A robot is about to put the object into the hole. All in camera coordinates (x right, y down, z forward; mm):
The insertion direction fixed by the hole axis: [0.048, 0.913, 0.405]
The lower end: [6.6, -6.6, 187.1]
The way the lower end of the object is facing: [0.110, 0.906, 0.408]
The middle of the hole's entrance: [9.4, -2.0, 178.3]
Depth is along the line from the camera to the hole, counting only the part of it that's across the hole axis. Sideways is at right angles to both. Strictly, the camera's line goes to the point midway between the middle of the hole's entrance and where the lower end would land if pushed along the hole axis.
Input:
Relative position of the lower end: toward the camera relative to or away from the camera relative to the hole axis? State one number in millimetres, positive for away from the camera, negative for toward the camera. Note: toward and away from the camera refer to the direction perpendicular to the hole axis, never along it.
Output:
10
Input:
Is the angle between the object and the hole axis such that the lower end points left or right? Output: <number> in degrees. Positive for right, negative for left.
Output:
4
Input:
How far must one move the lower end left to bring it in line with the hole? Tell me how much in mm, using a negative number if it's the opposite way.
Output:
-3
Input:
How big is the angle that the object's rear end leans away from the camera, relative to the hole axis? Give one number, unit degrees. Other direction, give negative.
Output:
0
